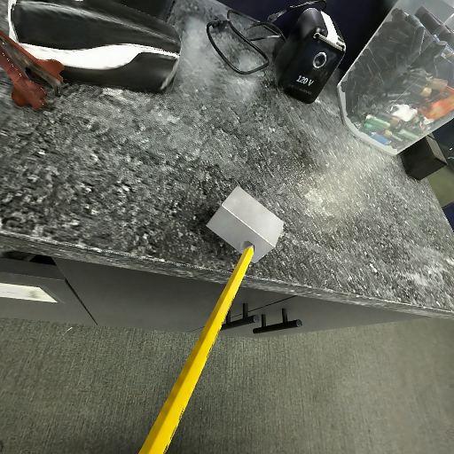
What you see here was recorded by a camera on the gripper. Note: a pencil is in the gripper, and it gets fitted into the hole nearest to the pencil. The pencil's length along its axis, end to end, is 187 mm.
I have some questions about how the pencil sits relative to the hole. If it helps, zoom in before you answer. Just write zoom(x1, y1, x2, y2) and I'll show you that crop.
zoom(190, 190, 290, 290)
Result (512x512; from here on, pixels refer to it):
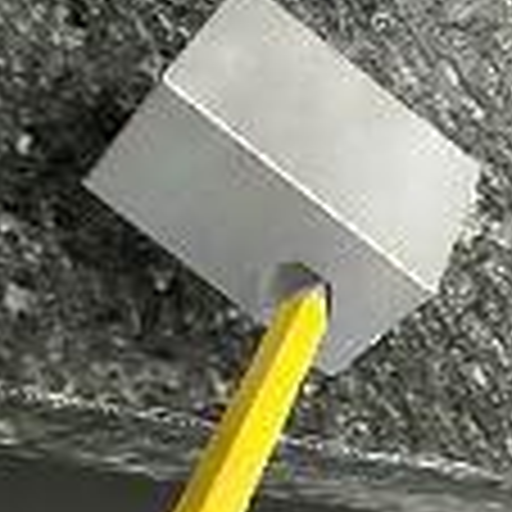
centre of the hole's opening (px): [295, 293]
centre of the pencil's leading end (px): [319, 282]
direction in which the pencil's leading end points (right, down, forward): [0.32, -0.41, 0.85]
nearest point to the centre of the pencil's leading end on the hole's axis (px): [291, 300]
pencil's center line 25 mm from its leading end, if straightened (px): [267, 388]
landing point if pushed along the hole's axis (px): [323, 275]

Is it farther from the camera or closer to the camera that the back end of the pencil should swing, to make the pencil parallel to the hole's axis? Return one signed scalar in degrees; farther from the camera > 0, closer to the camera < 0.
10

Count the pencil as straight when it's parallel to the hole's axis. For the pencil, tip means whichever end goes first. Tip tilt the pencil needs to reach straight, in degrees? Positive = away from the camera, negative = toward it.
-10°

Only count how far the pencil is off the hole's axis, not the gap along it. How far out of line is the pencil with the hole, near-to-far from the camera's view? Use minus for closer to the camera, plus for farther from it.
-6 mm

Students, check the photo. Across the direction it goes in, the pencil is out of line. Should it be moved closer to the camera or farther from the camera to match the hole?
Farther
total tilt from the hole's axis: 10°
